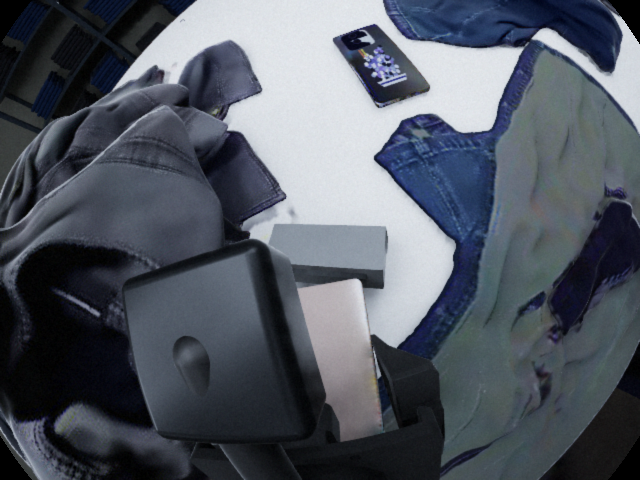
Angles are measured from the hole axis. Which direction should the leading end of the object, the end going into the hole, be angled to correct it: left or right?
right
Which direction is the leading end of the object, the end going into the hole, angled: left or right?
left
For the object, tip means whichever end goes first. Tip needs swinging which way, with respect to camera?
Toward the camera.
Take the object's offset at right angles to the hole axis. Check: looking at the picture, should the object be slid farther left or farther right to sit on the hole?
Farther right
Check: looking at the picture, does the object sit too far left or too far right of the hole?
Too far left
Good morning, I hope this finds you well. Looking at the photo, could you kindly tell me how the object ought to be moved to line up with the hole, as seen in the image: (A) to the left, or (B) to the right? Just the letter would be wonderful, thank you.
B
